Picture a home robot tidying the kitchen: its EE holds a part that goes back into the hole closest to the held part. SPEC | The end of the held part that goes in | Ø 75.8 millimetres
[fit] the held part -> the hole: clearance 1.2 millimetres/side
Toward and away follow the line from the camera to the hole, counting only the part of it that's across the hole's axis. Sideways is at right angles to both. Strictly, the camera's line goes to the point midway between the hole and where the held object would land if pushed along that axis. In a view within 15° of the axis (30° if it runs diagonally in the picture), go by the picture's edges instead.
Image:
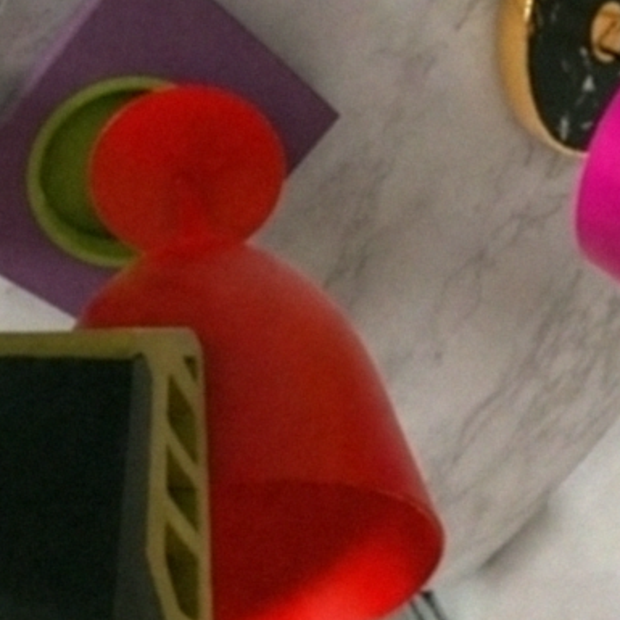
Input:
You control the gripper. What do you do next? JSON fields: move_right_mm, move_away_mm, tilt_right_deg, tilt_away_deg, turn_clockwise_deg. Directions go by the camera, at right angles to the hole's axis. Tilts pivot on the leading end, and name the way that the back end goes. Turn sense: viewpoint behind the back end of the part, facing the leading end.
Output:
{"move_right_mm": -19.7, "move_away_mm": 0.4, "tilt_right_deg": 12, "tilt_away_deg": 1, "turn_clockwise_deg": 0}
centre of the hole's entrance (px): (131, 177)
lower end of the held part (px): (187, 177)
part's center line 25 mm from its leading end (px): (191, 211)
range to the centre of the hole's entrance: 27.1 cm
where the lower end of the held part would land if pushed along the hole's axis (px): (172, 154)
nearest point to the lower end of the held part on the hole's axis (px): (142, 203)
